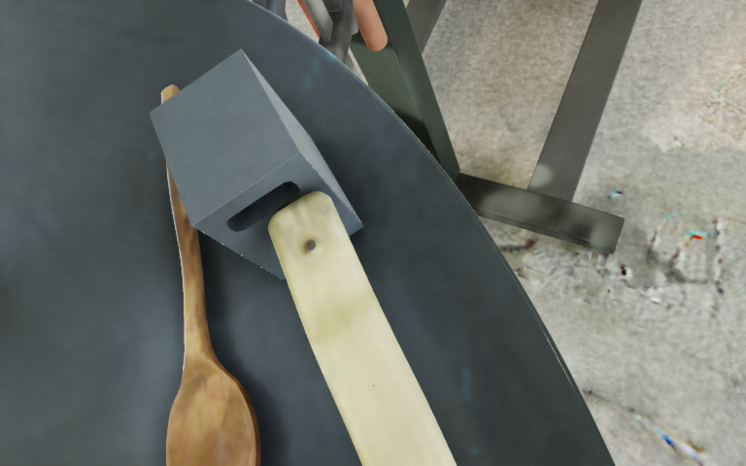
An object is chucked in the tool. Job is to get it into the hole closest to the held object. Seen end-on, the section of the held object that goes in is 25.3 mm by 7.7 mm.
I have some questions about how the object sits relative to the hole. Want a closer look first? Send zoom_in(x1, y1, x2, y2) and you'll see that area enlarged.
zoom_in(170, 80, 540, 450)
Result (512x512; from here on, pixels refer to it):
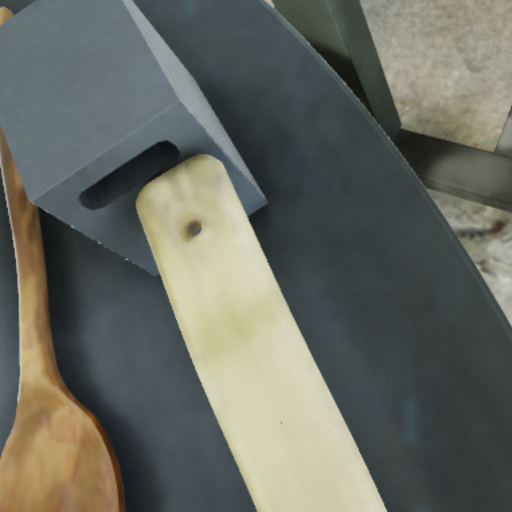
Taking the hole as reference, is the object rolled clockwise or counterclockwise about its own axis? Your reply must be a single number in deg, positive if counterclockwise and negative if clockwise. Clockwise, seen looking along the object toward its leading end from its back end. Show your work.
Across its leading end, its midline runs from [141, 191] to [207, 152]
Matched to the hole, that would run from [141, 192] to [207, 152]
So it's rolled about 1° clockwise
=> -1
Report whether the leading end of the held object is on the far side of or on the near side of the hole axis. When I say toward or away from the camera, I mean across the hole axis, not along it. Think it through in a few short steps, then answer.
Leading end at [174, 172], hole at [129, 176]
Gap along the axis ≈ 2.5 mm
Pushed straight in, it lands at [170, 165]
Its miss has a component of 8.2 px to the far side
Scale that way ≈ 2.36 px/mm
Offset = 8.2 / 2.36 = 3.5 mm
=> far side
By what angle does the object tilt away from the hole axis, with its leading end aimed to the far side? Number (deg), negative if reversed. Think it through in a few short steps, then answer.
Leading end at [174, 172]
50 mm back along its center line: [248, 342]
If it were straight, that would be at [260, 336]
The difference has a component of 0.8 px to the far side
At about 1.59 px/mm, that's 0.8 / 1.59 = 0.5 mm
Its back end leans asin(0.5 / 50) = 1° that way, so its leading end points to the near side
=> -1
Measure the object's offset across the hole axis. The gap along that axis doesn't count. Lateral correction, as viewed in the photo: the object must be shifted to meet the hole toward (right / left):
Left
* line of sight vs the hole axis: 53°
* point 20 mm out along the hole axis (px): [158, 237]
